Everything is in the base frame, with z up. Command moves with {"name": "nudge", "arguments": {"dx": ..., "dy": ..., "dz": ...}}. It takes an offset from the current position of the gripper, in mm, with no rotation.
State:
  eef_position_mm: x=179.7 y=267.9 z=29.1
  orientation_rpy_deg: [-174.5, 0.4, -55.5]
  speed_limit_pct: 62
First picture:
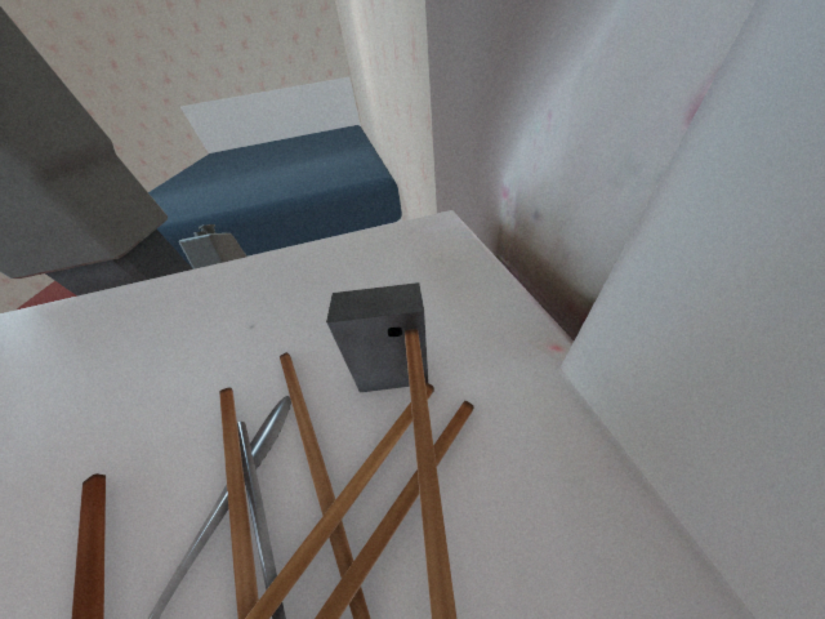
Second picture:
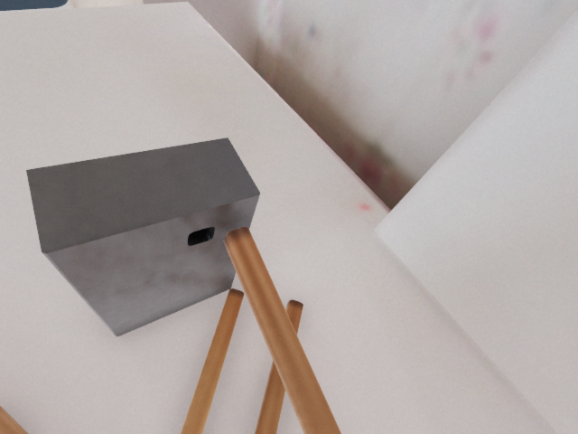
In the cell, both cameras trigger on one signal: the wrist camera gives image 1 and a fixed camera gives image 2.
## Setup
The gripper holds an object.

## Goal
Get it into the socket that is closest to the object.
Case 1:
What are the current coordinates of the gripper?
x=179.7 y=267.9 z=29.1
